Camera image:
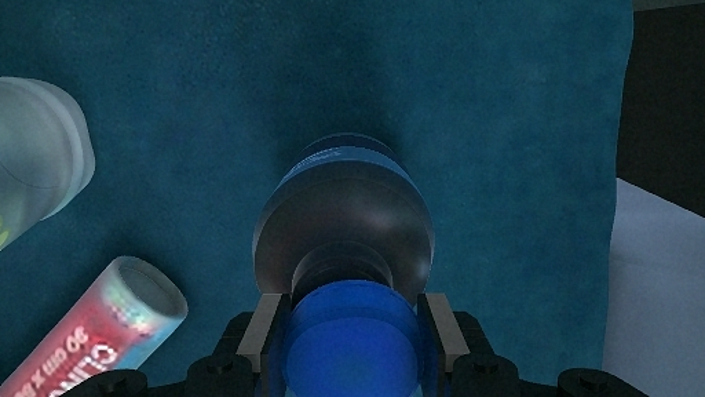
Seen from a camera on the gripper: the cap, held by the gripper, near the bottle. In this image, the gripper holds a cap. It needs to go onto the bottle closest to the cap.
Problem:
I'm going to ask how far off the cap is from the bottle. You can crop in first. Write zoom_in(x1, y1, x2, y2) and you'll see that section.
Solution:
zoom_in(250, 187, 460, 397)
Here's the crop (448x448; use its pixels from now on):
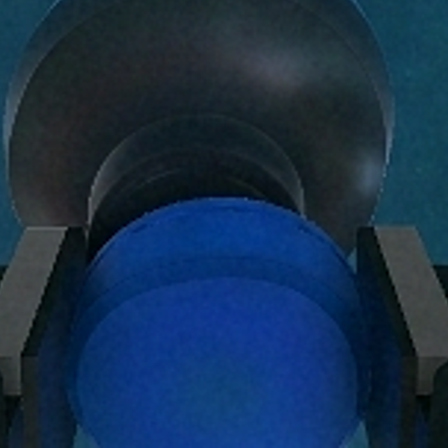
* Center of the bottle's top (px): [197, 260]
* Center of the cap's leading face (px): [219, 317]
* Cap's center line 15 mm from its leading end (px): [221, 390]
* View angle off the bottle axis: 25°
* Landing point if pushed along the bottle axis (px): [218, 297]
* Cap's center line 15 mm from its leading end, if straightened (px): [222, 382]

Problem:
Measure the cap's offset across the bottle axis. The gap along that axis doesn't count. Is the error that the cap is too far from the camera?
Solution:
Yes

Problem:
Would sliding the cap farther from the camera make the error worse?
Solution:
Yes

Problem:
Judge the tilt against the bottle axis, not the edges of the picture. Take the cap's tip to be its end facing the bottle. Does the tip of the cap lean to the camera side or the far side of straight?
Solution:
It leans to the camera side, by 4°.

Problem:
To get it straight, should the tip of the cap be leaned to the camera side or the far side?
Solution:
Lean it 4° to the far side.
